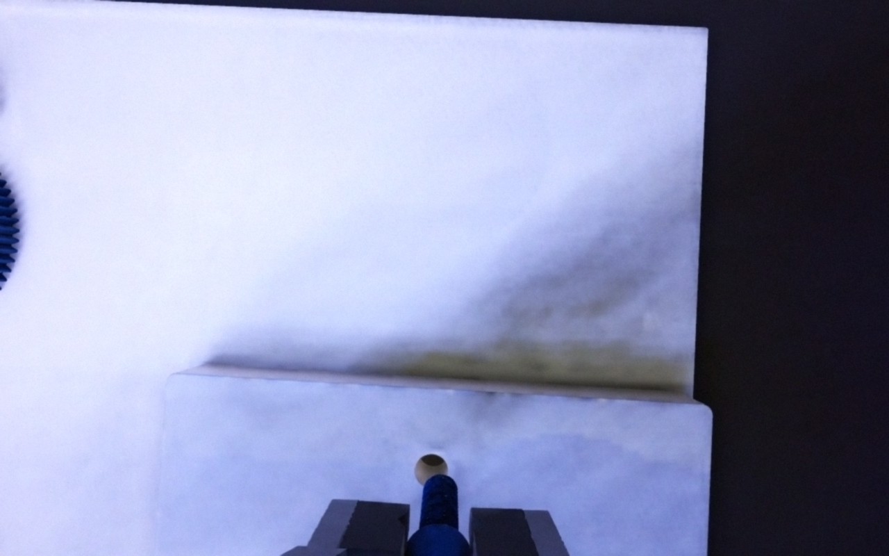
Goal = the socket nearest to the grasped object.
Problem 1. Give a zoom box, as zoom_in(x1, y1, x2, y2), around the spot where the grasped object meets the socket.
zoom_in(340, 356, 540, 556)
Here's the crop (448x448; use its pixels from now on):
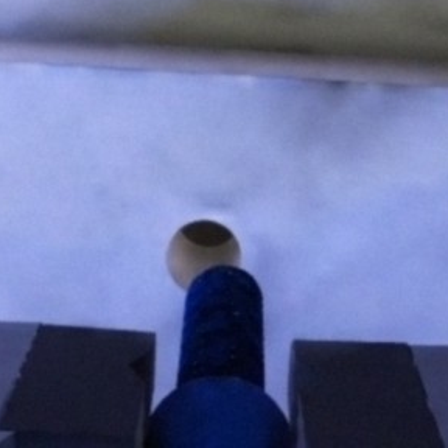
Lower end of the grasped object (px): (224, 298)
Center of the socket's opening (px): (204, 257)
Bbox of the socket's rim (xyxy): [167, 221, 240, 294]
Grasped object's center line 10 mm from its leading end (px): (221, 362)
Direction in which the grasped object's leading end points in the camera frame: [0.01, -0.11, 0.99]
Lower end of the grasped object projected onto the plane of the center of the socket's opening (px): (227, 237)
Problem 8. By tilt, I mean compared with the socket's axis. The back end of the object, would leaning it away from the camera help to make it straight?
No
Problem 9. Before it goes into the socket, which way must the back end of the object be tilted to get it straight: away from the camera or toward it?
The back end must be tilted 7° toward the camera.
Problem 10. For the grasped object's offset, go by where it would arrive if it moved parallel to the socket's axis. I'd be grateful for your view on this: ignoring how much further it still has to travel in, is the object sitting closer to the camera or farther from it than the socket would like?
closer
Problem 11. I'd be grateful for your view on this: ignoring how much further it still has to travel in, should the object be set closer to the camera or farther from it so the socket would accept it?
farther
